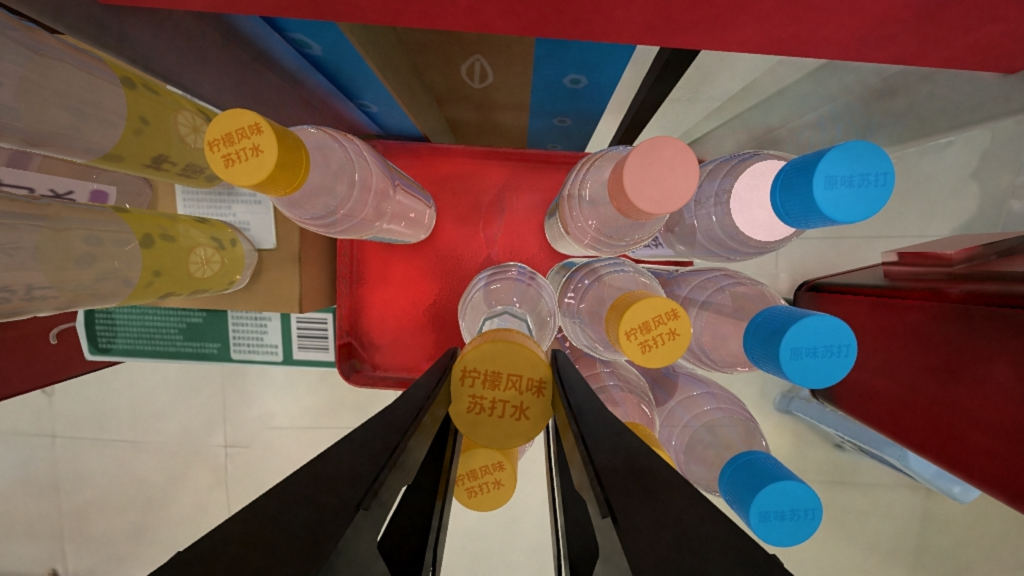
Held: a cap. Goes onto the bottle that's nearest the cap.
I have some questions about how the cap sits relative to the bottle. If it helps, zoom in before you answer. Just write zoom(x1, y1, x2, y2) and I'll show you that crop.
zoom(400, 230, 610, 440)
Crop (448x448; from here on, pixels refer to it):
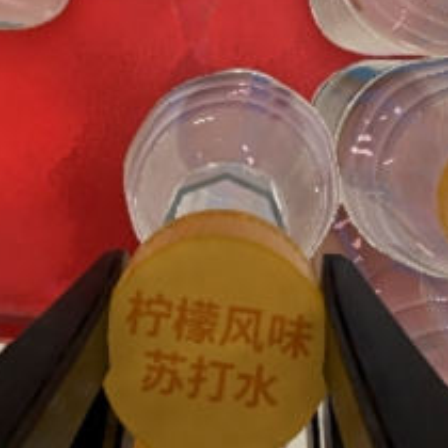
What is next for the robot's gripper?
Swing the cap's back end 4.8° away from the viewer, pivoting on its leading end. Shift the cap 3.5 mm toward the viewer. Then push it straight on.
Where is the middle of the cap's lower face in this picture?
(219,310)
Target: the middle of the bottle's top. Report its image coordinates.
(224,237)
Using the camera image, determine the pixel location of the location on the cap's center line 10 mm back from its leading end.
(217,331)
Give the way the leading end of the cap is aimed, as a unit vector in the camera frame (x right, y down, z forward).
[0.00, -0.01, 1.00]
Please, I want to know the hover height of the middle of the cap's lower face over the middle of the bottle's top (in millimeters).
29.0
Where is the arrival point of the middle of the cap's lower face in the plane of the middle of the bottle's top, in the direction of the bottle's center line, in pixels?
(226,255)
